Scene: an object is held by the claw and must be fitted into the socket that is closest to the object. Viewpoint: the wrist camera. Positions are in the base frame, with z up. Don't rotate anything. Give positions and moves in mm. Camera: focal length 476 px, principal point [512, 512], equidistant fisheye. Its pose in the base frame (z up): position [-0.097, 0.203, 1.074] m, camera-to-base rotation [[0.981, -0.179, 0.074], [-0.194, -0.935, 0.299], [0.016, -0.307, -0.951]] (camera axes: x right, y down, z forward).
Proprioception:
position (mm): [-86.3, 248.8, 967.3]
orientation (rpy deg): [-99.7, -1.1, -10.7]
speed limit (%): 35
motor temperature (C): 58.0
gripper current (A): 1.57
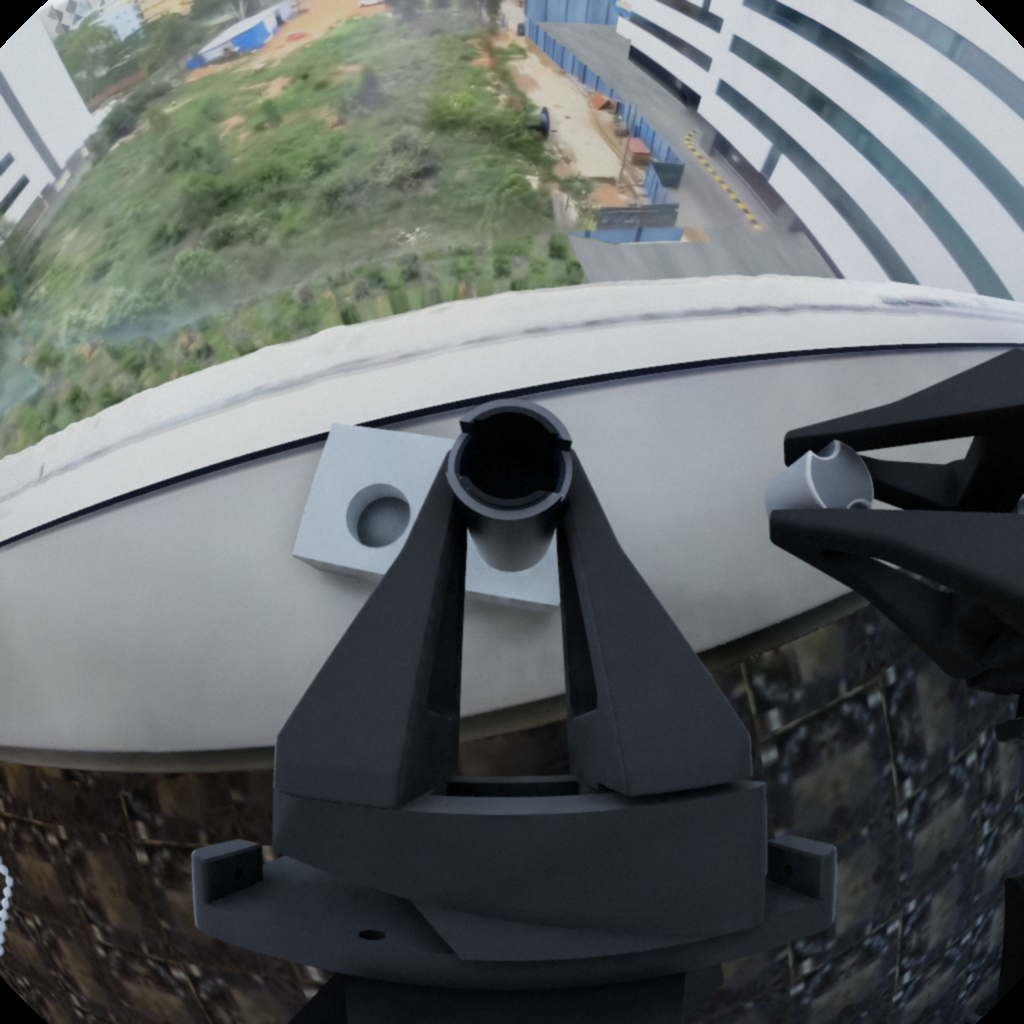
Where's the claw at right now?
[-86.3, 248.8, 967.3]
